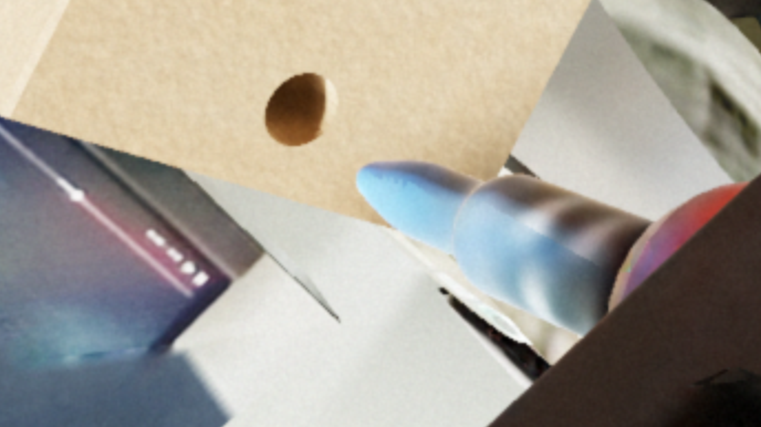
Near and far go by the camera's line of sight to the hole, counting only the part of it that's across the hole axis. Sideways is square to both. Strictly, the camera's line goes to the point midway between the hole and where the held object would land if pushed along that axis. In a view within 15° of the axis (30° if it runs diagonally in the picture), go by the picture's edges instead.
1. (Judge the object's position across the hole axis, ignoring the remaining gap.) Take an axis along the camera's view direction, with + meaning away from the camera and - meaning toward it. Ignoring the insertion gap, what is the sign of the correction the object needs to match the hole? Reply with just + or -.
+
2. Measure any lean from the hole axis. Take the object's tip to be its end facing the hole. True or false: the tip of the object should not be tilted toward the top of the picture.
False
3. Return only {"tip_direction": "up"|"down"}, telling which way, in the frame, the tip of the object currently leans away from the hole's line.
{"tip_direction": "down"}
